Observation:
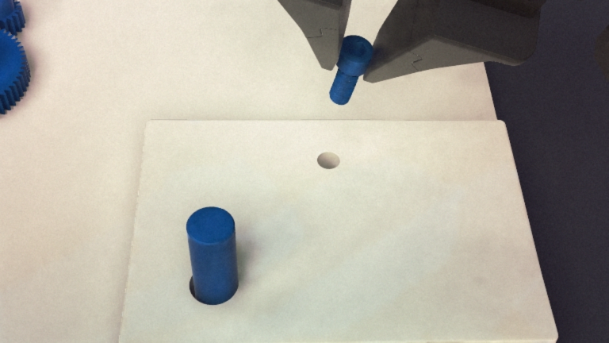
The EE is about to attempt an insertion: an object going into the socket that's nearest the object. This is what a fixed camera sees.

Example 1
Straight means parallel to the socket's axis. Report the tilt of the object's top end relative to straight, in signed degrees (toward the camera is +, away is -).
+8°
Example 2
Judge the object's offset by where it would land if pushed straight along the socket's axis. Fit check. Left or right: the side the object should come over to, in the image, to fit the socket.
Left
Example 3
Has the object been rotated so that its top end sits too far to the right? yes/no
yes
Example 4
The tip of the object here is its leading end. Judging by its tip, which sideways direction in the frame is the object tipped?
Left
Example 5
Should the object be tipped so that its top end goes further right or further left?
left
